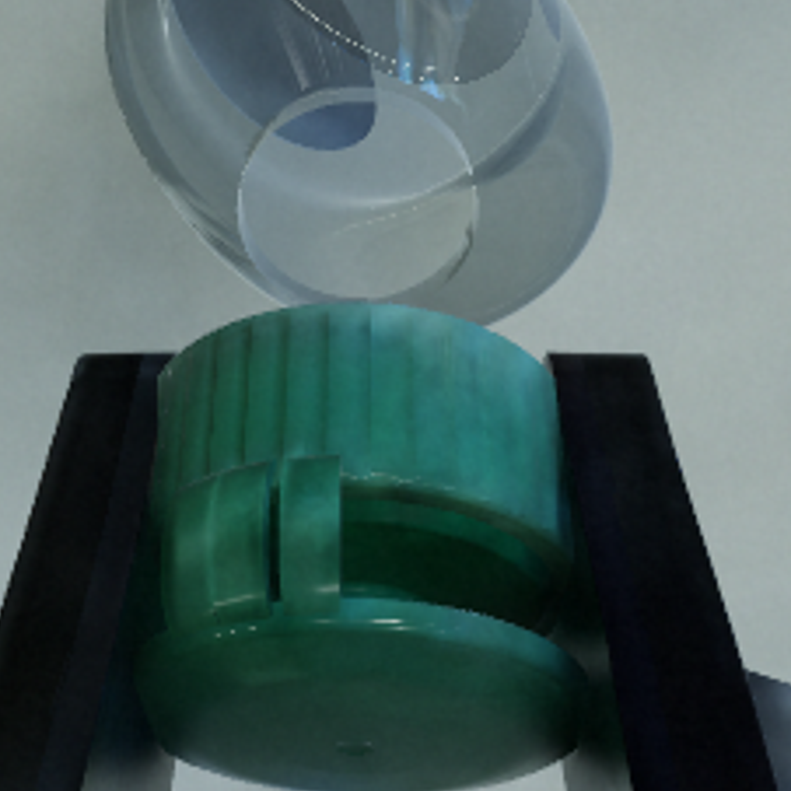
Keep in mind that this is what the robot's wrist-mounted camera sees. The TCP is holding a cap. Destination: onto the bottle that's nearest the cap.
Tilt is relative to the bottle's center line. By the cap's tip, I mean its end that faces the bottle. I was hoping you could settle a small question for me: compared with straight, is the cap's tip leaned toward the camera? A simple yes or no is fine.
Yes

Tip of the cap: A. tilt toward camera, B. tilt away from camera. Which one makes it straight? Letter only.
B
